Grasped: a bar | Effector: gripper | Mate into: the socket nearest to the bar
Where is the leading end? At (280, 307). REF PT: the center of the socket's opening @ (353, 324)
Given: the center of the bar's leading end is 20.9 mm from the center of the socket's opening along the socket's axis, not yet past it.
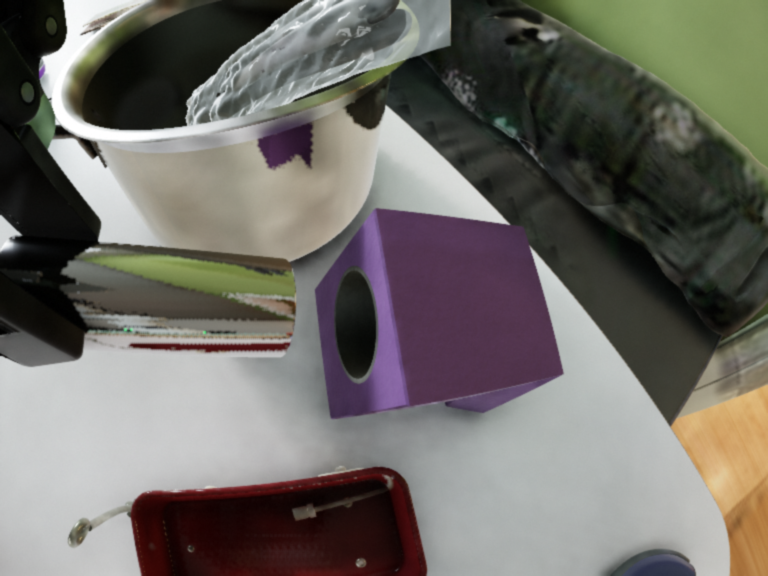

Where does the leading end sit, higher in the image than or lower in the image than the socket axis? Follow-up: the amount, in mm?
5 mm higher
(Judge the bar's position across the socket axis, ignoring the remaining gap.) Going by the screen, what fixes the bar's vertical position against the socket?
Bring it lower
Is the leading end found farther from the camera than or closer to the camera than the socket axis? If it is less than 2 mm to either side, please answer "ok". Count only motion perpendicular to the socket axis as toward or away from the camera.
Farther
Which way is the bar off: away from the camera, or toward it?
away
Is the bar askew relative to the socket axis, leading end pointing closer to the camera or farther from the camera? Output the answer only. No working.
Farther
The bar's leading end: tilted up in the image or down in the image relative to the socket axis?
Down
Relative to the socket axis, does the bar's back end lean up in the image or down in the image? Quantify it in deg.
3.3° up
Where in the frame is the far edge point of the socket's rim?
(335, 324)
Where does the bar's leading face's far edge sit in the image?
(268, 308)
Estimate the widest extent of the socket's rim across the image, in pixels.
108
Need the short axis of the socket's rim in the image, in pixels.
40
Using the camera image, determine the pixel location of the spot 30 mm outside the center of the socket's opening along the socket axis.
(251, 327)
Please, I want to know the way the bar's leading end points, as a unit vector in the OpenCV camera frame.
[0.85, 0.07, 0.53]
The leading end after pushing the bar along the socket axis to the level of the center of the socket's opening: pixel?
(349, 306)
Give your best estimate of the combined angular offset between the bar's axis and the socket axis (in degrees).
6.7
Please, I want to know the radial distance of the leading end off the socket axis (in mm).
6
